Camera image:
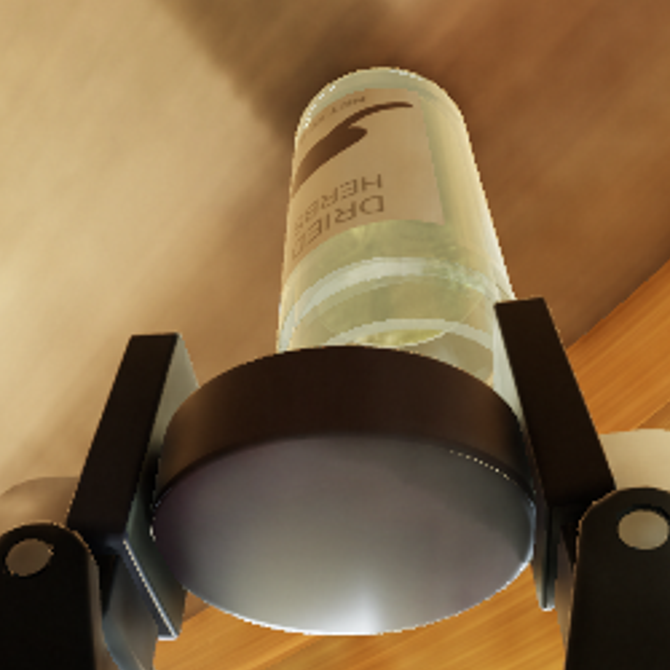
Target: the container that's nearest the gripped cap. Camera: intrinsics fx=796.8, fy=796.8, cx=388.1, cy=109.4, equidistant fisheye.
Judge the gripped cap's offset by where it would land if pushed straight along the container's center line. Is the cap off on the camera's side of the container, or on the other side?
the camera's side
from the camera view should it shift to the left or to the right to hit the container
to the right
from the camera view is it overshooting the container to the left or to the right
to the left
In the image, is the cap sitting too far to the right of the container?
No
